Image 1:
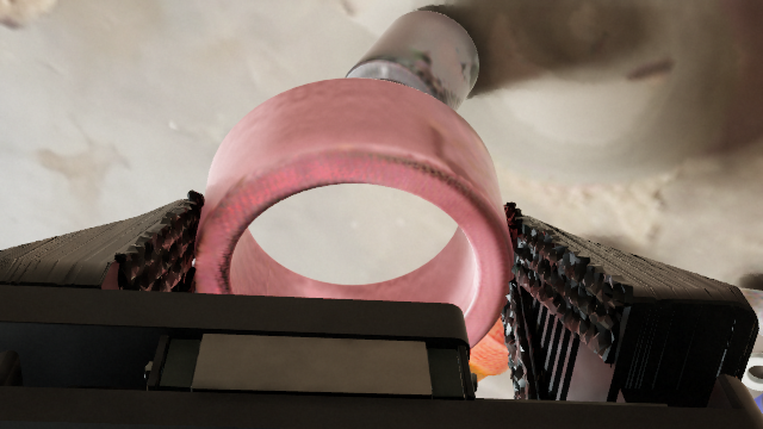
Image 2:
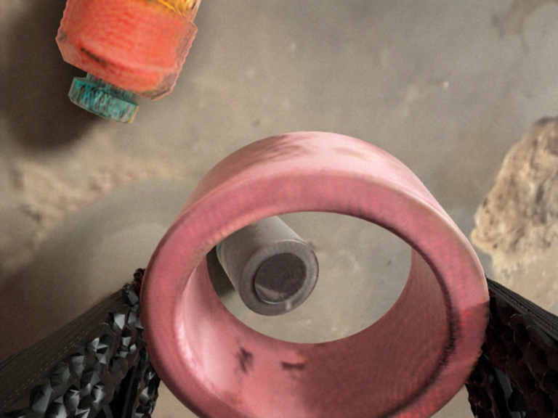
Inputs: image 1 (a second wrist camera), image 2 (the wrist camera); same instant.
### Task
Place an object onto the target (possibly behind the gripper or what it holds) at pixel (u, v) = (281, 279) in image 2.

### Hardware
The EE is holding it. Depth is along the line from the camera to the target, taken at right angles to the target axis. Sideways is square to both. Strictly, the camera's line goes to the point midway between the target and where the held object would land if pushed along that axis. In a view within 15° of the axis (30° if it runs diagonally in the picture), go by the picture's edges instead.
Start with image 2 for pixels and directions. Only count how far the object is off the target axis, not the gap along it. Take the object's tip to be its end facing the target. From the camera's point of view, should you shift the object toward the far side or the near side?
The far side

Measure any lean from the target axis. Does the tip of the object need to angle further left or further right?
Further left
